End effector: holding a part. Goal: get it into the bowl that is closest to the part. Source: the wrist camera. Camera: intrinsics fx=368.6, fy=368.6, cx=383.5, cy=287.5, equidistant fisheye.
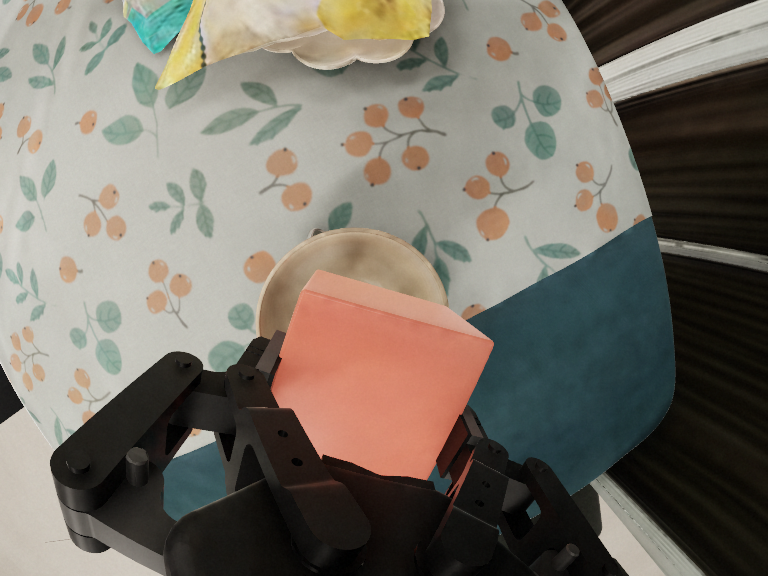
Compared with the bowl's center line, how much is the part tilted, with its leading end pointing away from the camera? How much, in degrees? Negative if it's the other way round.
2

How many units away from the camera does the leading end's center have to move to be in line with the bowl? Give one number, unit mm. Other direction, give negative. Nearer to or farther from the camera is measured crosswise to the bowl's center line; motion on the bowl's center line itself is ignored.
-6.0

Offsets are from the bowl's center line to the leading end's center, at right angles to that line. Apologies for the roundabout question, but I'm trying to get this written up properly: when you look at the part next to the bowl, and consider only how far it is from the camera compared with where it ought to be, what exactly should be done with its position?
Move it closer to the camera

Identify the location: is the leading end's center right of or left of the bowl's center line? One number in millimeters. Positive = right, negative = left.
0.2

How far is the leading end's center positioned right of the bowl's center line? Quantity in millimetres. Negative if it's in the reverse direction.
0.2

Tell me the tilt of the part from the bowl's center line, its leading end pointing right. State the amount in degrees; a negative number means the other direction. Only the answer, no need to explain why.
1

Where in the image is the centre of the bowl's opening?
(354, 328)

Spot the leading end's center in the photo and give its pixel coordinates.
(358, 352)

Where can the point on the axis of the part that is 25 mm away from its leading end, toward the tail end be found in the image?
(360, 369)

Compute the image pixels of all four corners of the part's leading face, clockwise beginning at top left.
(320, 259), (447, 307), (392, 430), (273, 393)

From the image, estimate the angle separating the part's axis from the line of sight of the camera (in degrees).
19

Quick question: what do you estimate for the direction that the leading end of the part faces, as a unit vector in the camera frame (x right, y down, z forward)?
[-0.11, -0.15, 0.98]

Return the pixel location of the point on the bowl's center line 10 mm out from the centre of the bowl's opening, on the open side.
(355, 333)

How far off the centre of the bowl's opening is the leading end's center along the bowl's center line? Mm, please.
23.9 mm

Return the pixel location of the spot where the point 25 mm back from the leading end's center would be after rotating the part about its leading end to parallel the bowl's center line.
(361, 370)
